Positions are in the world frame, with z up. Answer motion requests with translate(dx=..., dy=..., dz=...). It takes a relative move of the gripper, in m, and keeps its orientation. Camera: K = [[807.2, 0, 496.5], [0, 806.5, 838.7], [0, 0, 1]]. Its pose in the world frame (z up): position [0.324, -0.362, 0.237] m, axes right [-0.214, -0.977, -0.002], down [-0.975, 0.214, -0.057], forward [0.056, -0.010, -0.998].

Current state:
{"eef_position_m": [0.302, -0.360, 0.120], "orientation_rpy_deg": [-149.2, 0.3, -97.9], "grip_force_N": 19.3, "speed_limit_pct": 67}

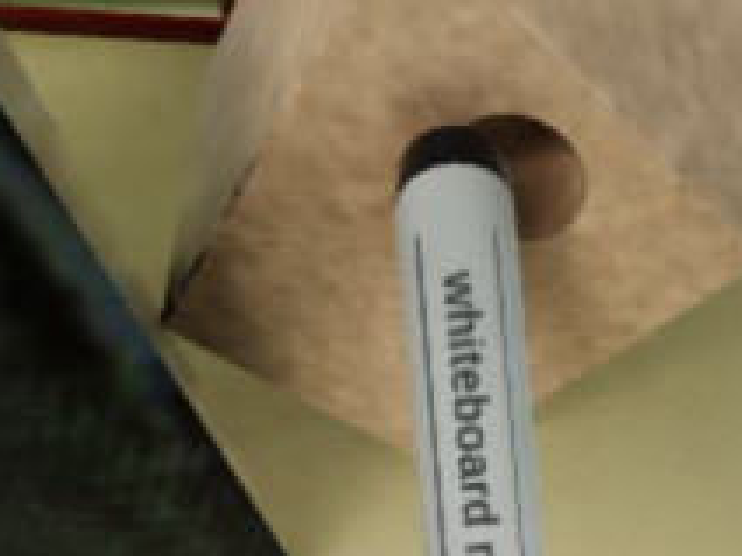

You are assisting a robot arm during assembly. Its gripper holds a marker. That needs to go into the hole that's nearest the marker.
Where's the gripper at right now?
[0.302, -0.360, 0.120]
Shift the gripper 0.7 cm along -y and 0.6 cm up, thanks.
translate(dx=0.000, dy=-0.007, dz=0.006)
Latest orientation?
[-149.2, 0.3, -97.9]
